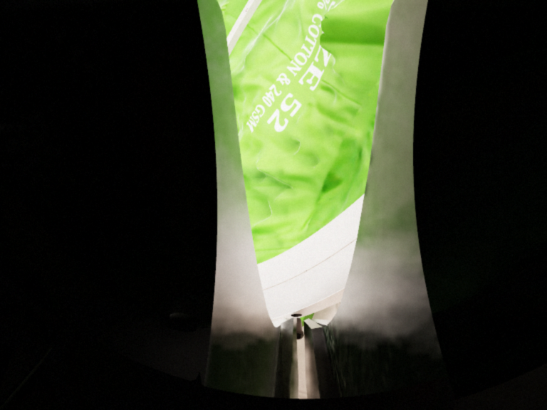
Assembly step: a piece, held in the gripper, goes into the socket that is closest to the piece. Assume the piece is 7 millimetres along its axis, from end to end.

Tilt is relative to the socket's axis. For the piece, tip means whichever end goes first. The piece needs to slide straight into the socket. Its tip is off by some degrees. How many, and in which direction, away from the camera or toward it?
22 degrees, away from the camera.

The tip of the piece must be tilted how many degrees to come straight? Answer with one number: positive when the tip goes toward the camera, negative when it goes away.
+22°

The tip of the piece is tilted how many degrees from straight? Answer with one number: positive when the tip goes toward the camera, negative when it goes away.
-22°
